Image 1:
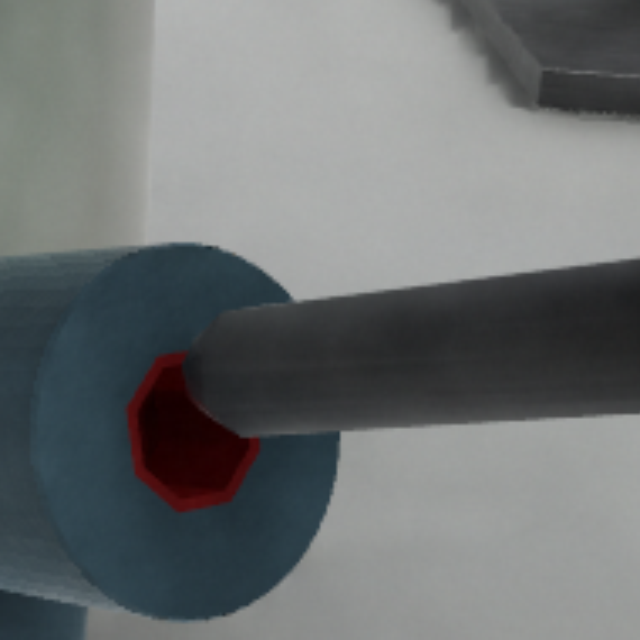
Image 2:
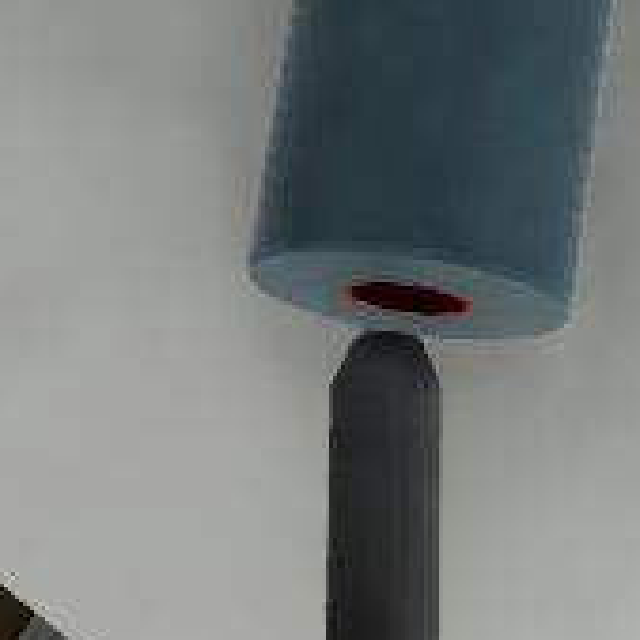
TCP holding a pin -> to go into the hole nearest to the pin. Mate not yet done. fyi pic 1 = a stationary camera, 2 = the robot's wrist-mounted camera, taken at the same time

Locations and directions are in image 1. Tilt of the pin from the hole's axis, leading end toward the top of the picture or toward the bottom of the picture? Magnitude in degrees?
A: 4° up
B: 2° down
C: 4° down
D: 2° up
C
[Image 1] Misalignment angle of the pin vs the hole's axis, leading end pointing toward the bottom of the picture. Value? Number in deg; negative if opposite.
4
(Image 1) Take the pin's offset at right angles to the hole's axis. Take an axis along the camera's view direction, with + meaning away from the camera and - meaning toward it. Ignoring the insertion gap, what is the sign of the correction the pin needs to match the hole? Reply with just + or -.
+
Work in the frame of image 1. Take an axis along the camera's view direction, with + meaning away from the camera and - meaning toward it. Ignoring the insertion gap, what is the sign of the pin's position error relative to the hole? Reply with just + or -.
-
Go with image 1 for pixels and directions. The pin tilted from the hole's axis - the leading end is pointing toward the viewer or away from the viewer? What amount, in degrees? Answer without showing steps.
7° toward
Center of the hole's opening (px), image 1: (194, 428)
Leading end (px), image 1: (209, 374)
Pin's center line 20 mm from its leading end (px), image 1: (428, 354)
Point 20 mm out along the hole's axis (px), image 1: (375, 438)
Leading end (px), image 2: (387, 339)
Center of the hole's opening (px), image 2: (407, 299)
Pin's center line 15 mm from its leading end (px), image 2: (384, 539)
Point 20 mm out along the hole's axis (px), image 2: (369, 555)
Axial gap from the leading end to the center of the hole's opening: 4.1 mm
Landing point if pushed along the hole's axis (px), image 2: (395, 285)
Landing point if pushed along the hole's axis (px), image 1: (176, 374)
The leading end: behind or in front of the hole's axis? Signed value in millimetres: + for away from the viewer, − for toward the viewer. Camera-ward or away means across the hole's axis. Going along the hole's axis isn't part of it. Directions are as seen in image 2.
-3.7
